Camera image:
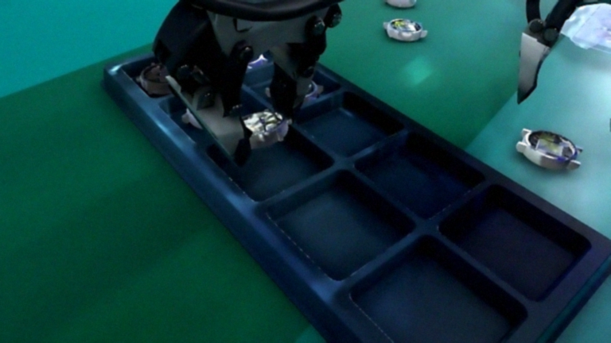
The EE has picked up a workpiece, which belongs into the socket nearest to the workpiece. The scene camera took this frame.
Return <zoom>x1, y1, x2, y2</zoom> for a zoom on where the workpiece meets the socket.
<zoom>140, 20, 410, 290</zoom>
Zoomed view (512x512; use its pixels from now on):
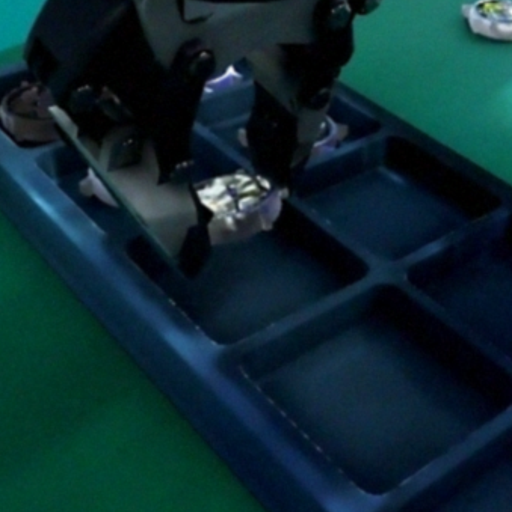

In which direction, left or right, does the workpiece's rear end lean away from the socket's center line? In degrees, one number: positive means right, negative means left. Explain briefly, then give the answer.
Leading end at [229, 221]
10 mm back along its center line: [222, 194]
If it were straight, that would be at [228, 196]
The difference has a component of 6.8 px left
At about 3.04 px/mm, that's 6.8 / 3.04 = 2.2 mm
Its rear end leans asin(2.2 / 10) = 13° that way, so its leading end points right
Answer: -13

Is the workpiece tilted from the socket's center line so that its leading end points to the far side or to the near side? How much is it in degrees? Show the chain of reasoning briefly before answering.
Leading end at [229, 221]
10 mm back along its center line: [222, 194]
If it were straight, that would be at [228, 196]
The difference has a component of 3.5 px to the far side
At about 1.74 px/mm, that's 3.5 / 1.74 = 2.0 mm
Its rear end leans asin(2.0 / 10) = 12° that way, so its leading end points to the near side
Answer: near side, 12°

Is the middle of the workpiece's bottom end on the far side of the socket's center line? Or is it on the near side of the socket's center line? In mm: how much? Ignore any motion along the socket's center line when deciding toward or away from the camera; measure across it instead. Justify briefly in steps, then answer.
Leading end at [229, 221], socket at [245, 258]
Gap along the axis ≈ 8.6 mm
Pushed straight in, it lands at [229, 241]
Its miss has a component of 16.9 px to the far side
Scale that way ≈ 1.83 px/mm
Offset = 16.9 / 1.83 = 9.2 mm
Answer: far side, 9.2 mm

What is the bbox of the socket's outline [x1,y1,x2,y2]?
[116, 185, 376, 350]

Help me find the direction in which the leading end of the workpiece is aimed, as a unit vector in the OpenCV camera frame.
[0.18, 0.85, 0.50]

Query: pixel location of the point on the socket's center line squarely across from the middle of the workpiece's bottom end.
[246, 238]
